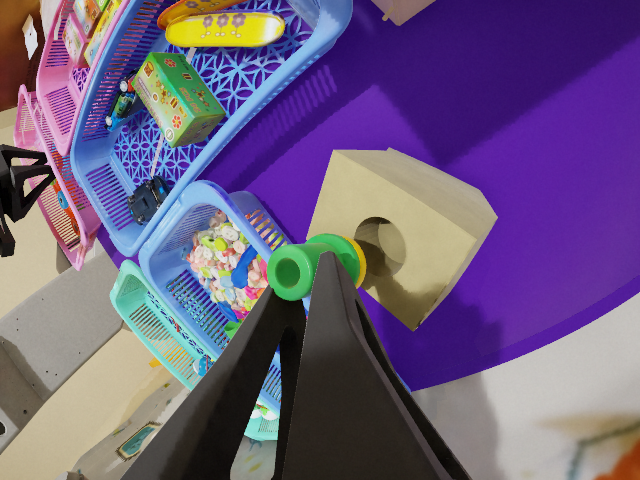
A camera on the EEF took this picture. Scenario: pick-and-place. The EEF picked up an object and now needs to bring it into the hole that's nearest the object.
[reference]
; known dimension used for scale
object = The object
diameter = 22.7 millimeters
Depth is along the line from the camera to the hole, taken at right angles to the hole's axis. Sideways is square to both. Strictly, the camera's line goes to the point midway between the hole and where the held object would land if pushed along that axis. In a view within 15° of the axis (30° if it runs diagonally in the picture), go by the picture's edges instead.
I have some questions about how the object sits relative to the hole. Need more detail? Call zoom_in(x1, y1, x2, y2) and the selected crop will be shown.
zoom_in(180, 170, 430, 420)
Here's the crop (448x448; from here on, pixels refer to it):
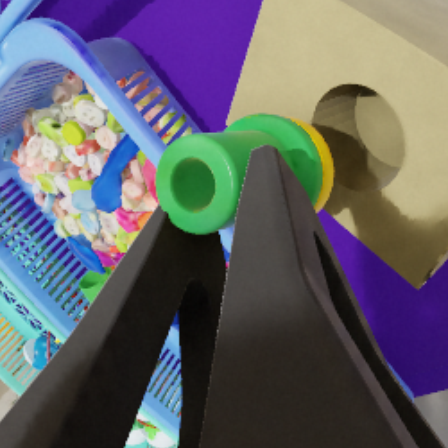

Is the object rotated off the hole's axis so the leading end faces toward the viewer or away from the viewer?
away

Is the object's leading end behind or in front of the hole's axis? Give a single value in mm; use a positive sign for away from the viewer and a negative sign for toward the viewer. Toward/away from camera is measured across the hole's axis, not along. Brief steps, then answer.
Leading end at (282, 171), hole at (355, 139)
Gap along the axis ≈ 17.9 mm
Pushed straight in, it lands at (333, 148)
Its miss has a component of 23.6 px away from the viewer
Scale that way ≈ 3.5 px/mm
Offset = 23.6 / 3.5 = 6.7 mm
So: 6.7
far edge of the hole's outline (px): (317, 156)
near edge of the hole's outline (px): (399, 118)
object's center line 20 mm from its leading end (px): (231, 179)
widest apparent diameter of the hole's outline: 112 px
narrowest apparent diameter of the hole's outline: 89 px
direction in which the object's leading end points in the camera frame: [0.49, 0.01, 0.87]
